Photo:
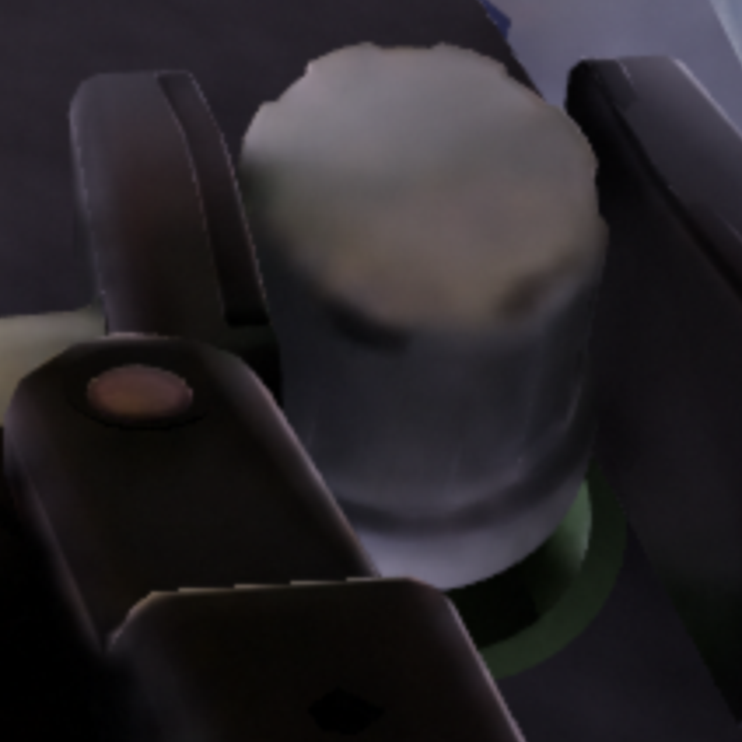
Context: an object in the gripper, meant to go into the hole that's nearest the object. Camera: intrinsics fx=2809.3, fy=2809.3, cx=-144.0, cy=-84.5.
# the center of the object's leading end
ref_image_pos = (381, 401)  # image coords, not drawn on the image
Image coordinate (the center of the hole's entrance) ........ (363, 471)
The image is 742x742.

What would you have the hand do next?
Tilt the object's rear end 15.5° away from the camera, pivoting on its leading end. Then guide it straight in.
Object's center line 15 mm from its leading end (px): (406, 275)
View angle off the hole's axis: 42.8°
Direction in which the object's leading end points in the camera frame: [0.05, 0.61, 0.79]
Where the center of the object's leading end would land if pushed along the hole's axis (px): (365, 471)
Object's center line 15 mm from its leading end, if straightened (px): (420, 221)
